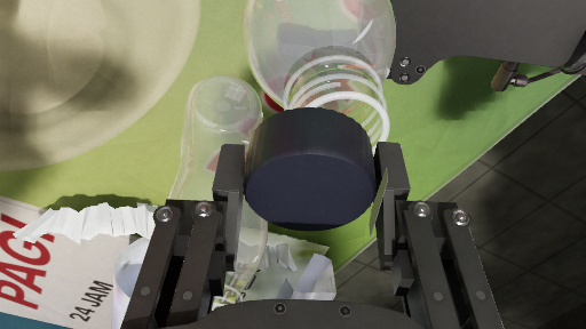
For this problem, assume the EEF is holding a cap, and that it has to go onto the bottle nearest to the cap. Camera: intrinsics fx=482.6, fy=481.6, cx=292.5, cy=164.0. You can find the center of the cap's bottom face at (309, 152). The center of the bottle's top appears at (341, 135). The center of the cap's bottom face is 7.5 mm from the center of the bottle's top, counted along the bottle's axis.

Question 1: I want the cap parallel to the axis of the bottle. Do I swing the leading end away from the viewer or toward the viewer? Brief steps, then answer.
If it were straight, the cap would be seen about 42° from end-on
It's seen about 48° from end-on
Its rear end leans 48 - 42 = 6° away from the viewer, so its leading end points toward the viewer
Answer: Away

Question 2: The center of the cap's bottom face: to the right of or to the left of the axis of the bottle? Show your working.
Leading end at (309, 152), bottle at (341, 135)
Gap along the axis ≈ 7.5 mm
Pushed straight on, it lands at (307, 137)
Its miss has a component of 33.5 px to the left
Scale that way ≈ 2.98 px/mm
Offset = 33.5 / 2.98 = 11.2 mm
Answer: Left

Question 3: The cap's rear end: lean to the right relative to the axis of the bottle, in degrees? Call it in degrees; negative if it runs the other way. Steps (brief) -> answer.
Leading end at (309, 152)
10 mm back along its center line: (309, 176)
If it were straight, that would be at (312, 174)
The difference has a component of 3.4 px to the left
At about 3.22 px/mm, that's 3.4 / 3.22 = 1.1 mm
Its rear end leans asin(1.1 / 10) = 6° that way, so its leading end points to the right
Answer: -6

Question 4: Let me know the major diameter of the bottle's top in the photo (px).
100 px

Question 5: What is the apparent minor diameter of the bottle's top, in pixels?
75 px

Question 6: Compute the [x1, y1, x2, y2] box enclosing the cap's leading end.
[247, 107, 371, 190]

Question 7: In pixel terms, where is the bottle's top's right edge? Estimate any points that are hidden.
(390, 126)

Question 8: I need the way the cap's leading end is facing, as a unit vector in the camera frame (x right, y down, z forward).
[0.02, -0.76, 0.65]
